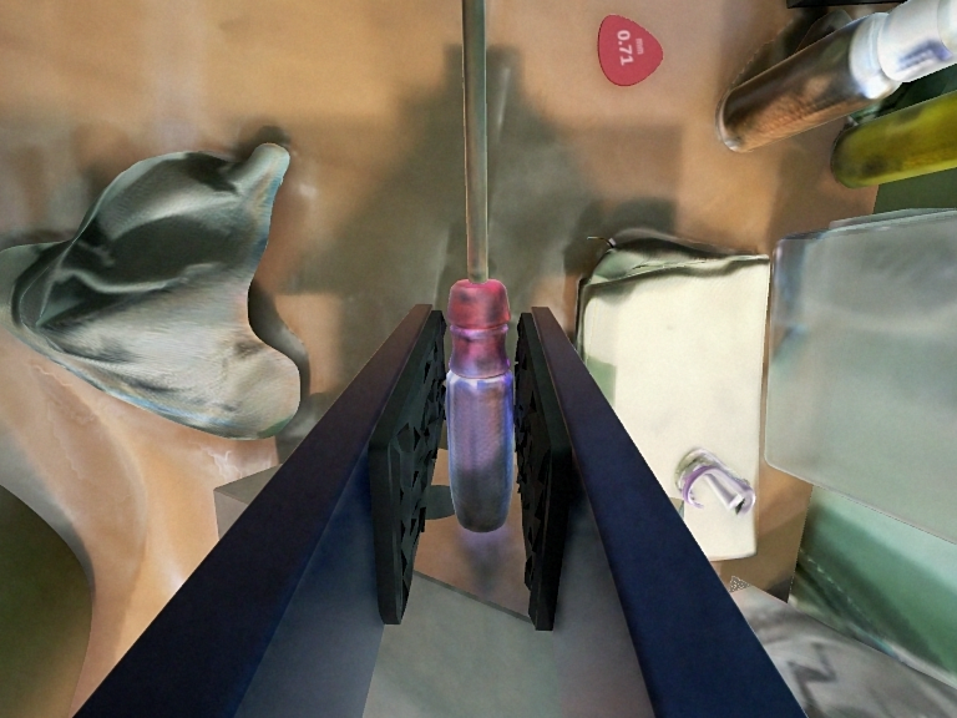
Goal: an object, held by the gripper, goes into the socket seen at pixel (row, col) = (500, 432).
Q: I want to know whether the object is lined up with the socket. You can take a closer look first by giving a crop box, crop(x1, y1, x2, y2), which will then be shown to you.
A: crop(280, 300, 690, 710)
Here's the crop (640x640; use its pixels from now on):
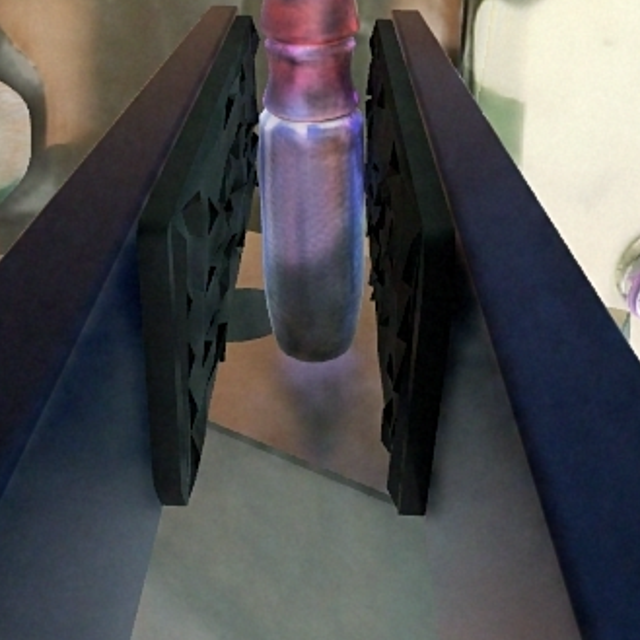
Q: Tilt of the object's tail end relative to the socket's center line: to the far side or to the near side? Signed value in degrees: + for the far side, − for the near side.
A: -13
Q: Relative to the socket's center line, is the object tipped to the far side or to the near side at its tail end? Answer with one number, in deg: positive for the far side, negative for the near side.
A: -13
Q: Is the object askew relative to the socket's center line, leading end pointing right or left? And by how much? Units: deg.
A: 0 degrees
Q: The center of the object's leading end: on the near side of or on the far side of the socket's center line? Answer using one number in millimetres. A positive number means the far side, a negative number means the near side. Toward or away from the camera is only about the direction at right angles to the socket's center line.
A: -13
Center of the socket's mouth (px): [236, 312]
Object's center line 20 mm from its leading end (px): [313, 227]
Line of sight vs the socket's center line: 64 degrees
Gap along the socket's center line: 1 mm
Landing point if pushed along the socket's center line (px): [315, 348]
